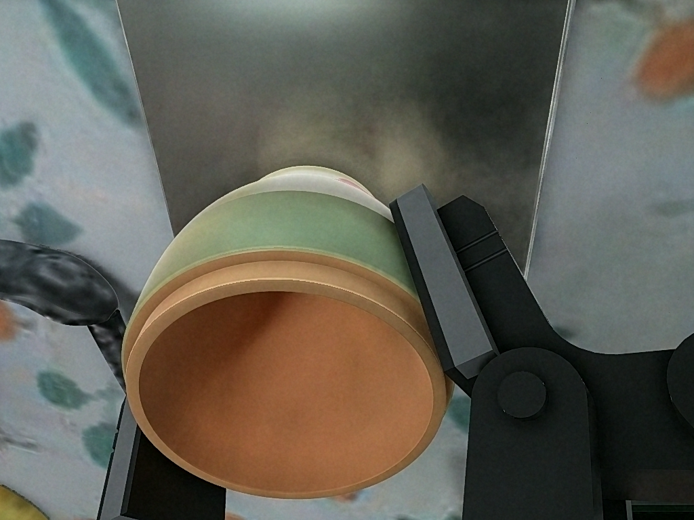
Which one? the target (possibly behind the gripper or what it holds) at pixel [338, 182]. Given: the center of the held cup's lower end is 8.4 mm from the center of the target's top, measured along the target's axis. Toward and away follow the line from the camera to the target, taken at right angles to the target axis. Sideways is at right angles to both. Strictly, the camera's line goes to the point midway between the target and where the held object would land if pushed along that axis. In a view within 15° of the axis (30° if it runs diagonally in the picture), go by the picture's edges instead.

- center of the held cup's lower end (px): (310, 238)
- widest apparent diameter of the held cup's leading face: 157 px
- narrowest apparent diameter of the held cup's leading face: 135 px
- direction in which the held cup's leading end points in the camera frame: [0.00, -0.54, 0.84]
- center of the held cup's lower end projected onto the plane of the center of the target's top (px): (316, 223)
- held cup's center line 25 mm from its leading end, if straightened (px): (285, 291)

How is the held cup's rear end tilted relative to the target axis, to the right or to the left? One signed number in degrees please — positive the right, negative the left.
8

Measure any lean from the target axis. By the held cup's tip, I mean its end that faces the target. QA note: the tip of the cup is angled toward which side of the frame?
Left

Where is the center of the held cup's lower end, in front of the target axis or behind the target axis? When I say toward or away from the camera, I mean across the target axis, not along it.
behind

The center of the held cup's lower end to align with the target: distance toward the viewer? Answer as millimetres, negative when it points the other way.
14
